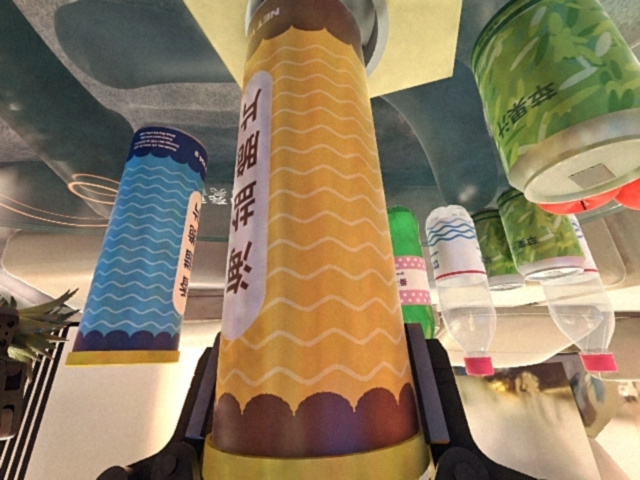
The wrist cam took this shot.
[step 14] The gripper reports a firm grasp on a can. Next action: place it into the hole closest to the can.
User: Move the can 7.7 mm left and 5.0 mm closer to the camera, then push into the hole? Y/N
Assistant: No. That move goes the wrong way. Move the can 7.7 mm right and 5.0 mm closer to the camera. Then push it straight in.
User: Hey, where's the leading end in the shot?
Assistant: x=304, y=52
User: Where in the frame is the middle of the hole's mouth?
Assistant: x=317, y=41
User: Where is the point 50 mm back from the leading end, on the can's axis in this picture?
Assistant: x=306, y=115
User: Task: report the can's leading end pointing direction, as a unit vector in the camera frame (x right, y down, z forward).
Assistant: [-0.04, -0.92, 0.39]
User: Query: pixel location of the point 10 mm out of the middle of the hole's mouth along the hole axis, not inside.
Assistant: x=317, y=52
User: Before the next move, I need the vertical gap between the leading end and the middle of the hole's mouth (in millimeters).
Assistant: 2.3 mm
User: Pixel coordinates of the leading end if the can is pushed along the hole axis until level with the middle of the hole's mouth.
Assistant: x=304, y=50
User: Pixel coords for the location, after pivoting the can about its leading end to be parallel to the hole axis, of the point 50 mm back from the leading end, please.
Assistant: x=304, y=115
